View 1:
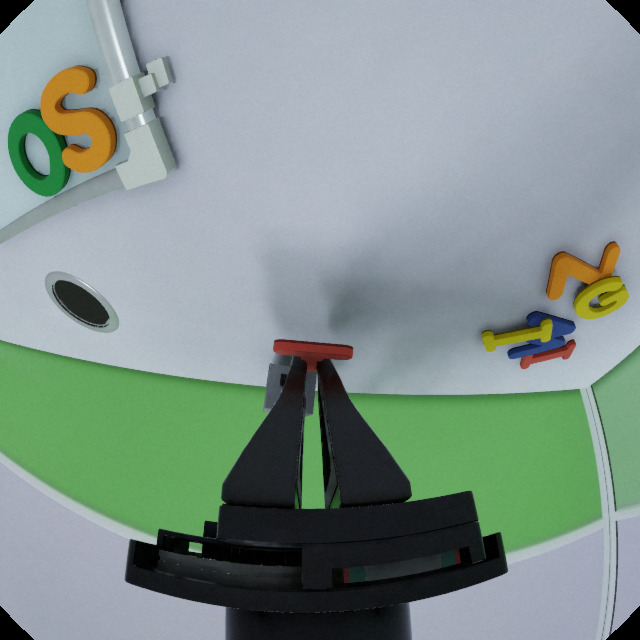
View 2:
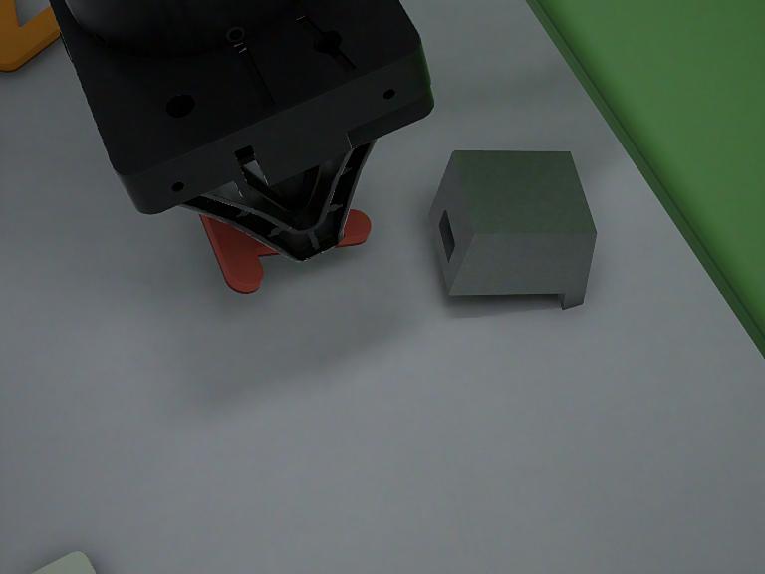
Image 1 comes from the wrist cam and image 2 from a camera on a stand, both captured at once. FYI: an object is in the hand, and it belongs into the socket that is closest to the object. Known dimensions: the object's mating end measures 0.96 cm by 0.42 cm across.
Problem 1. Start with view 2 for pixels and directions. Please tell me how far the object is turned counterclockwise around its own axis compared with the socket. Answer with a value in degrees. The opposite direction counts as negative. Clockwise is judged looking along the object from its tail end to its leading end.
1

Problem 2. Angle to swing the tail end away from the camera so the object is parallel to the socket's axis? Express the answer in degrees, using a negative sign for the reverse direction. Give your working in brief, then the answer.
If it were straight, the object would be seen about 74° from end-on
It's seen about 65° from end-on
Its tail end leans 74 - 65 = 9° closer to the camera, so its leading end points farther from the camera
So: 9

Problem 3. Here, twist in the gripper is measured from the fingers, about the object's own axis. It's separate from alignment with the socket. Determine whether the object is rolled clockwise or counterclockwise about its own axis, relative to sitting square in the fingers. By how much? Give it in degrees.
clockwise, 5°

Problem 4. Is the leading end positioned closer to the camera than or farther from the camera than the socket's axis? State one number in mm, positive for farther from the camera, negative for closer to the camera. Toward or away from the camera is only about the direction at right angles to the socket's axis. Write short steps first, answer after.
View 2: leading end at (369, 224), socket at (447, 235)
View 1: leading end at (311, 368), socket at (291, 381)
Let g be the gap along the axis, d the offset away from view 2's camera, and s the offset downward in view 2
s ≈ -3.0 mm
In view 2 it looks 20.7 mm out along the axis: 0.95 g + 0.32 d = 20.7
In view 1 it looks 11.8 mm out along the axis: 0.21 g + 0.96 d + 0.15 s = 11.8
Solving: g = 18.9 mm, d = 8.6 mm
So: 8.6
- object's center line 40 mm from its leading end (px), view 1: (312, 349)
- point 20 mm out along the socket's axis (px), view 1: (296, 374)
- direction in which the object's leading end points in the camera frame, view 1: [-0.03, 0.34, 0.94]
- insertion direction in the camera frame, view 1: [-0.22, 0.37, 0.90]
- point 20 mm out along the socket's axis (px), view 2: (374, 235)
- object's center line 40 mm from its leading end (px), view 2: (227, 241)
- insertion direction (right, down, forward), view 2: [0.96, -0.02, 0.28]
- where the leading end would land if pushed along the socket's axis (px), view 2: (436, 224)
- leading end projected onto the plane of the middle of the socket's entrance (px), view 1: (305, 375)
